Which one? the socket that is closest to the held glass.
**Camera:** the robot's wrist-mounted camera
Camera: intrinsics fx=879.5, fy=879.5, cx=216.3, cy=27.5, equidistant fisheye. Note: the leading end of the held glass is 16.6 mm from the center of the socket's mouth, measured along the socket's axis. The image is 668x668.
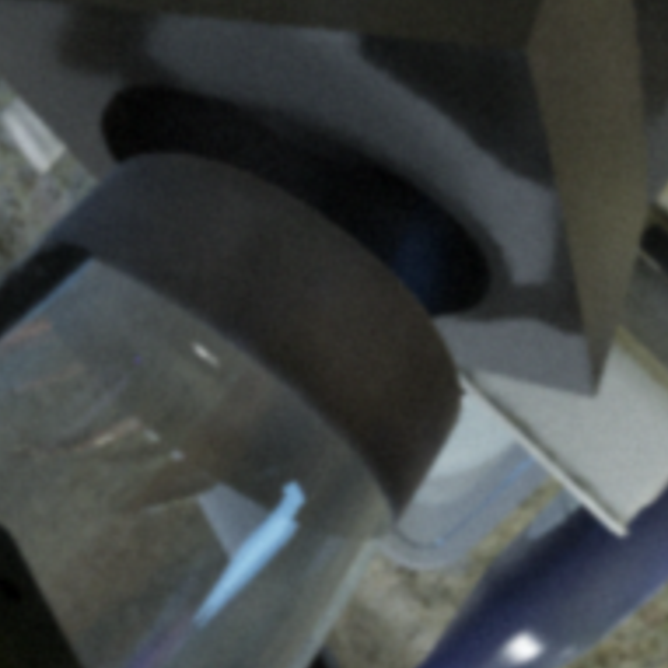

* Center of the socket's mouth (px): [287, 219]
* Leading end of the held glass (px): [281, 302]
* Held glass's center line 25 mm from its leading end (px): [194, 409]
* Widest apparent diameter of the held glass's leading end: 409 px
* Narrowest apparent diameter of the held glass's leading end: 167 px
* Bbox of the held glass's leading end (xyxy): [122, 146, 464, 427]
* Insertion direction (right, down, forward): [0.44, -0.76, 0.48]
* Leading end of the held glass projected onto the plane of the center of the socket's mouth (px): [319, 221]

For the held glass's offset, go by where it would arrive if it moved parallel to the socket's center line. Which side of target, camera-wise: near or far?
Near.

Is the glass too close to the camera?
Yes.

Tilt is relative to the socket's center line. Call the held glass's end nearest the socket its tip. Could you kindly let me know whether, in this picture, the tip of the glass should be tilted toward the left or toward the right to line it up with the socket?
The tip should be tilted toward the left.

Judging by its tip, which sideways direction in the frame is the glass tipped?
Right

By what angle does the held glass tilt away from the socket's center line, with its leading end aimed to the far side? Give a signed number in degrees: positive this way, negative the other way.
+8.8

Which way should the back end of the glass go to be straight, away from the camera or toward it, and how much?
Away from the camera, 8.8 degrees.
